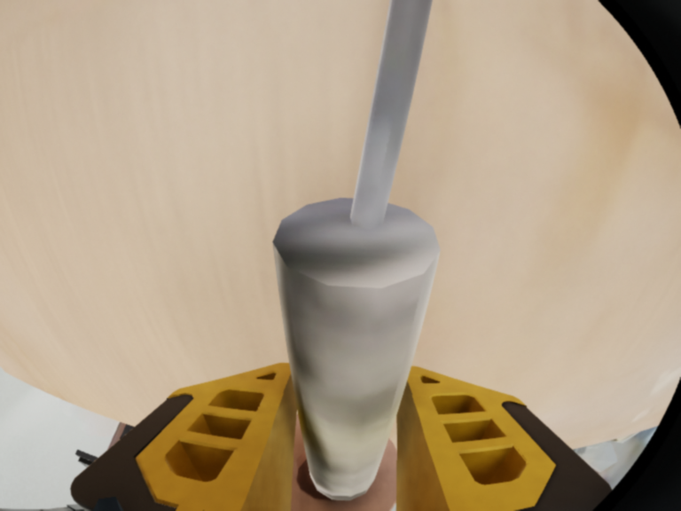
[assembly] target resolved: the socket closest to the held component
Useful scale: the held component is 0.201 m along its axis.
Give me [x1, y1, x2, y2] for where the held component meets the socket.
[180, 251, 440, 511]
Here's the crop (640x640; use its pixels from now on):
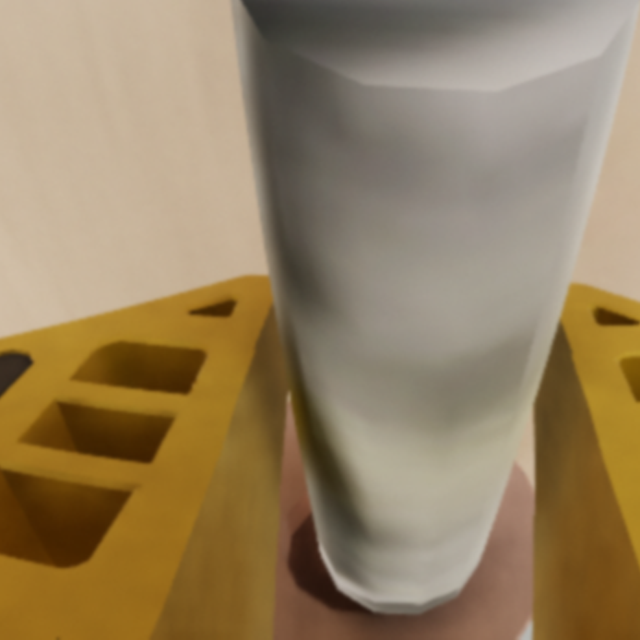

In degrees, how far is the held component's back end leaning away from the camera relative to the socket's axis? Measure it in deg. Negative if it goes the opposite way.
-1

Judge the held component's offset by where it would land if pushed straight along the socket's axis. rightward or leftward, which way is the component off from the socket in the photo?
rightward

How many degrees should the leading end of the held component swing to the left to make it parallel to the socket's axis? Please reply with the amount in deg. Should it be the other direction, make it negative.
-1

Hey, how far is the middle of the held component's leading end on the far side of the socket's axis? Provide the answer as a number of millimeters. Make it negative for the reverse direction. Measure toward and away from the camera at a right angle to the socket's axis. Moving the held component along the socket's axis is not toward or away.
-1.0
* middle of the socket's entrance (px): (362, 540)
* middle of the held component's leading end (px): (400, 542)
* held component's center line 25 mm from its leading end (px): (407, 492)
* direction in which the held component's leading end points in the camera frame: [-0.03, 0.81, 0.58]
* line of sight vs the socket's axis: 19°
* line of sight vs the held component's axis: 18°
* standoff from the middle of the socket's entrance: 2.2 mm
